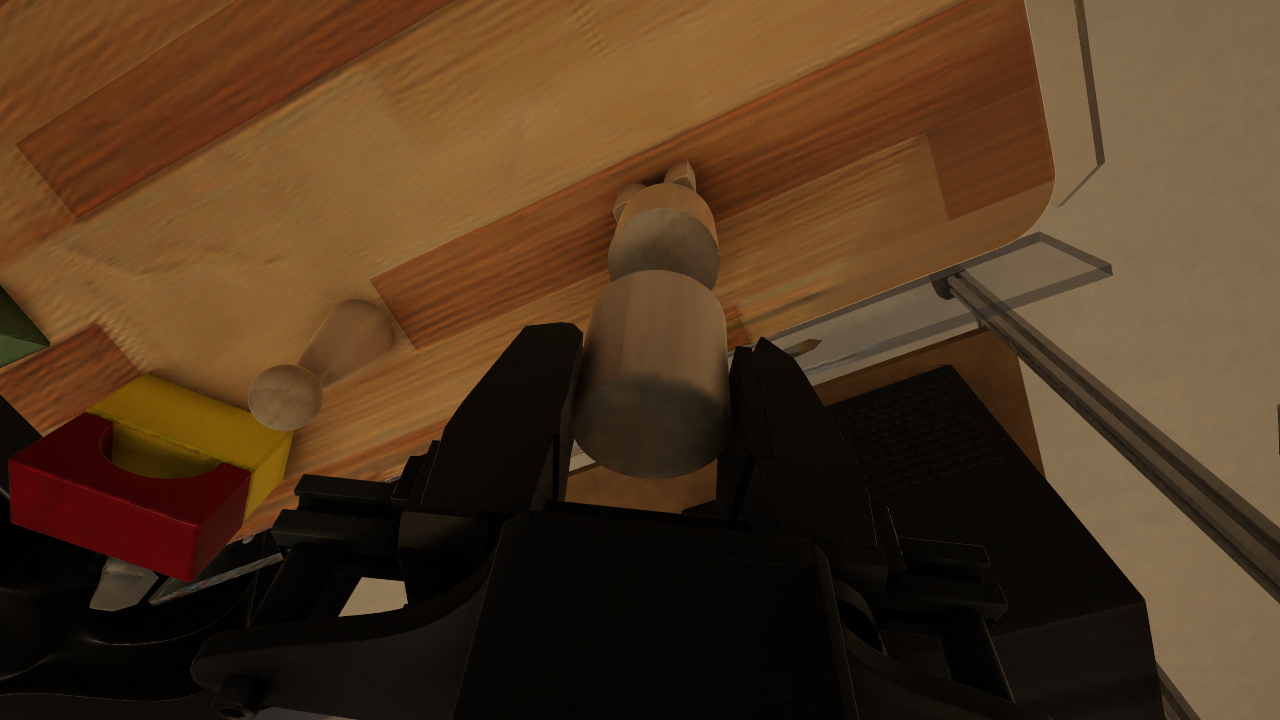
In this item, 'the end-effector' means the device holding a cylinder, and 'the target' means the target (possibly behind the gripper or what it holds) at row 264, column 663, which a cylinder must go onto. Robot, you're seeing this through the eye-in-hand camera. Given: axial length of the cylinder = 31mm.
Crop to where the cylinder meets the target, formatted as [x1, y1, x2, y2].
[420, 140, 830, 550]
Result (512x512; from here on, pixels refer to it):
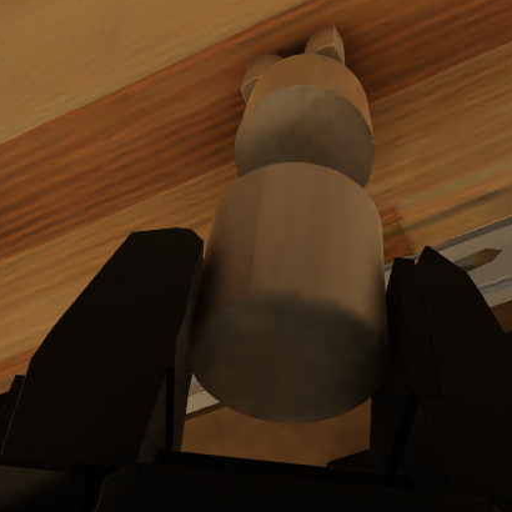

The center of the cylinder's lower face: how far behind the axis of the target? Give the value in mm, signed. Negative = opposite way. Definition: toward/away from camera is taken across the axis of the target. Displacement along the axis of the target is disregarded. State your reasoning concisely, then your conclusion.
Leading end at (296, 229), target at (304, 154)
Gap along the axis ≈ 30.4 mm
Pushed straight on, it lands at (302, 170)
Its miss has a component of 15.4 px away from the viewer
Scale that way ≈ 4.7 px/mm
Offset = 15.4 / 4.7 = 3.3 mm
Answer: +3.3

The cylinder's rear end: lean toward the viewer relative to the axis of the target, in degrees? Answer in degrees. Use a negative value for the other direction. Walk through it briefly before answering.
If it were straight, the cylinder would be seen about 23° from end-on
It's seen about 39° from end-on
Its rear end leans 39 - 23 = 16° away from the viewer, so its leading end points toward the viewer
Answer: -16
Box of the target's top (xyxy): [233, 84, 374, 220]
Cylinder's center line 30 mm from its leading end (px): (287, 362)
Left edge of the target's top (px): (233, 148)
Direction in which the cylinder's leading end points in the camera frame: [0.07, -0.68, 0.73]
